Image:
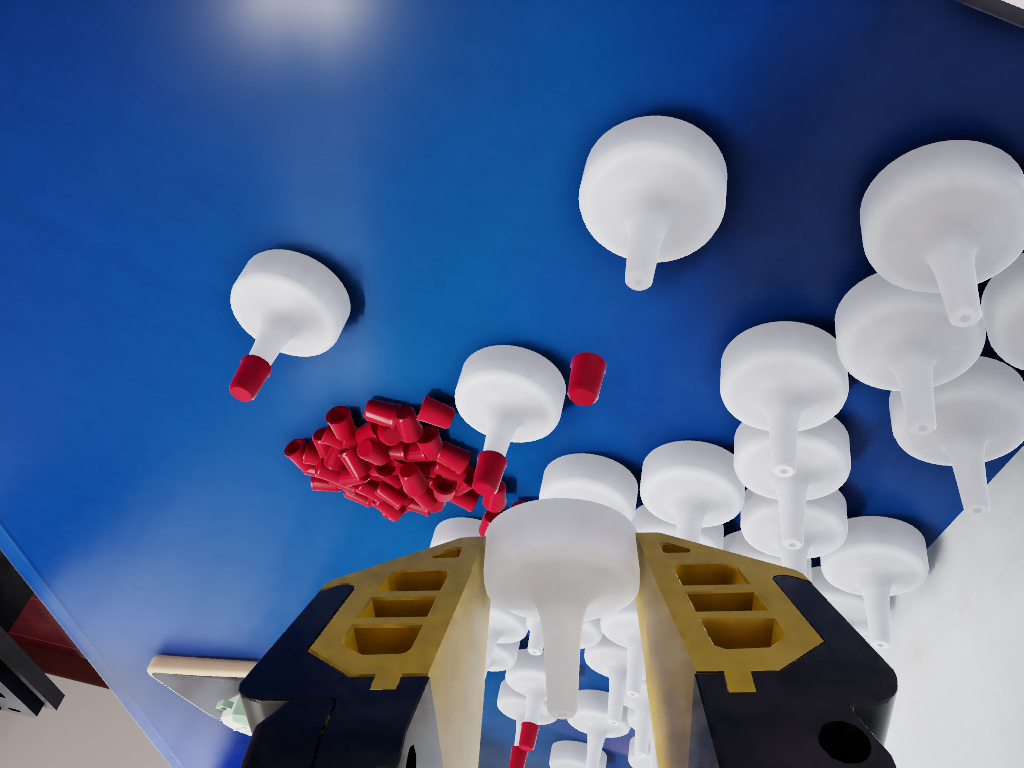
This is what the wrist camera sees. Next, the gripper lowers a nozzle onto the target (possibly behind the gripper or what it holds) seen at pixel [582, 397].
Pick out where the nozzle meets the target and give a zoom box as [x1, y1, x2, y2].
[400, 350, 790, 740]
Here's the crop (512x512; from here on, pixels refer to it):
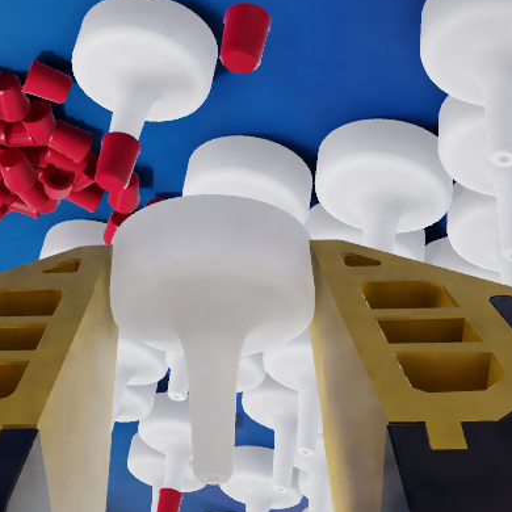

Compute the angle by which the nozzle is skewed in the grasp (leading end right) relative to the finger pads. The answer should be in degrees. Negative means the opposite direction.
+1

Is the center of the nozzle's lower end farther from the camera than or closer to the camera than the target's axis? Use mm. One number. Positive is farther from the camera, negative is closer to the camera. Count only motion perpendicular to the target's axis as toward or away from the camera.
+8.0

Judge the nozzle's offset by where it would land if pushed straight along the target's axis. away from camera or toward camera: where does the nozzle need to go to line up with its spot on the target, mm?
toward camera, 8.0 mm

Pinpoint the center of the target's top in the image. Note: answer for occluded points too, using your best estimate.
(239, 62)

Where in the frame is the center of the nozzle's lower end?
(211, 249)

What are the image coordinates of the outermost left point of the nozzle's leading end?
(110, 243)

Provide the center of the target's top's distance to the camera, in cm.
19.0 cm

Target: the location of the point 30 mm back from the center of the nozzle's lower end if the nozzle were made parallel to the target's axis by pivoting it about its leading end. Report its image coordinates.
(177, 431)

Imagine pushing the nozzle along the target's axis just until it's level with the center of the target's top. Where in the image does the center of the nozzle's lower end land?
(241, 92)
